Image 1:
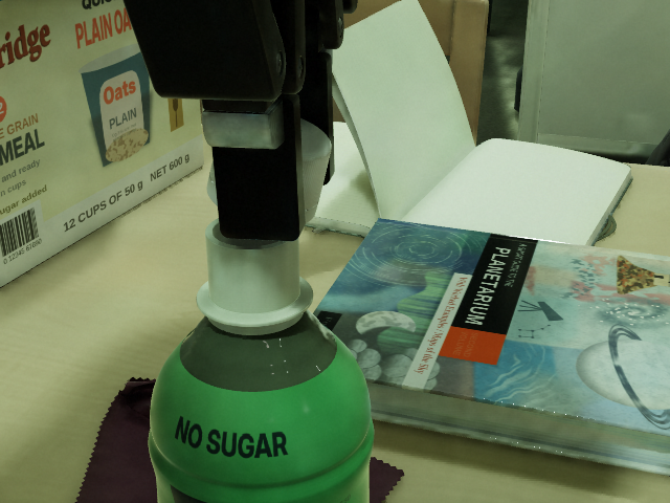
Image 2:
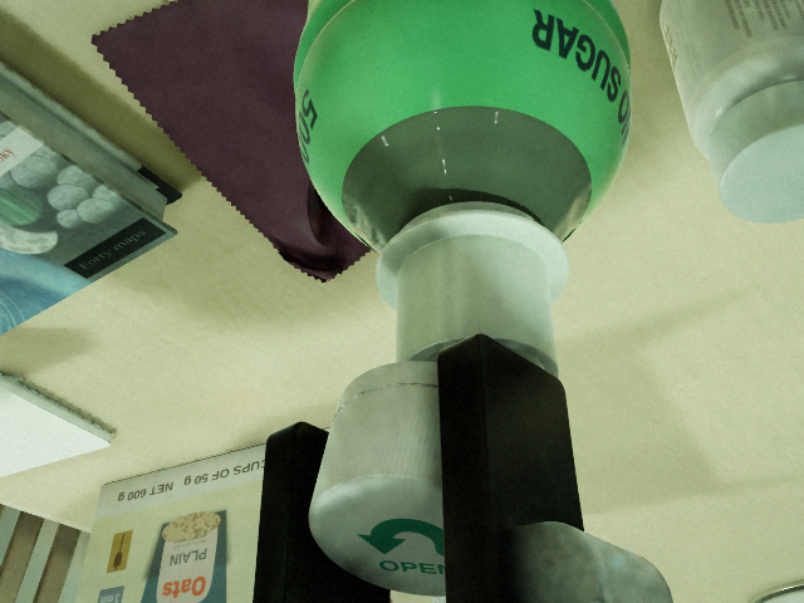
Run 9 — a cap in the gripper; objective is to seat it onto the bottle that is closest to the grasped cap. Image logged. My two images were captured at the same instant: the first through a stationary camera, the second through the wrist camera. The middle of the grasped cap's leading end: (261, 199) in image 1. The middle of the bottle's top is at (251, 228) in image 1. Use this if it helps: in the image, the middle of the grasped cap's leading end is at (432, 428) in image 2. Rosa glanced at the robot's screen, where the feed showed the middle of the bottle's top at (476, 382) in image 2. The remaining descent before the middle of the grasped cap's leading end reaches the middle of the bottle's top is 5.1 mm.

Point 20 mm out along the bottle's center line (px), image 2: (483, 505)
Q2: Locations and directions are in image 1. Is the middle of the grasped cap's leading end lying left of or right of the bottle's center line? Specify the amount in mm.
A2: Right, 3.0 mm
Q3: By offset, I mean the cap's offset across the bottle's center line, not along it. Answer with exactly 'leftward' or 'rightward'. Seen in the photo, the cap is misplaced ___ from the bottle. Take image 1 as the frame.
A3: rightward
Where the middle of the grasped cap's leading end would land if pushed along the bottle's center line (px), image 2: (432, 399)
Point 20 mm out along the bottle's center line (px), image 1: (248, 159)
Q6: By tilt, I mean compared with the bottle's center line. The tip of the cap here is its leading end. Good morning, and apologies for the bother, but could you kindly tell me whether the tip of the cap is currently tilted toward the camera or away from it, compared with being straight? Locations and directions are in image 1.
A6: Away
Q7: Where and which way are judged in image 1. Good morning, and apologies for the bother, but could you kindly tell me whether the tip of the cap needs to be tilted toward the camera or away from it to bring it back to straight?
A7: Toward
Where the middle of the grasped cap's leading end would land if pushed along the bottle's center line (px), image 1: (262, 216)
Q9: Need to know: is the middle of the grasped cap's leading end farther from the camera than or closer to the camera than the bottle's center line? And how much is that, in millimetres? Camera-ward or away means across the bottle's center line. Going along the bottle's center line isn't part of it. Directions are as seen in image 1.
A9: Farther, 8.2 mm
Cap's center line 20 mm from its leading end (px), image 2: (410, 539)
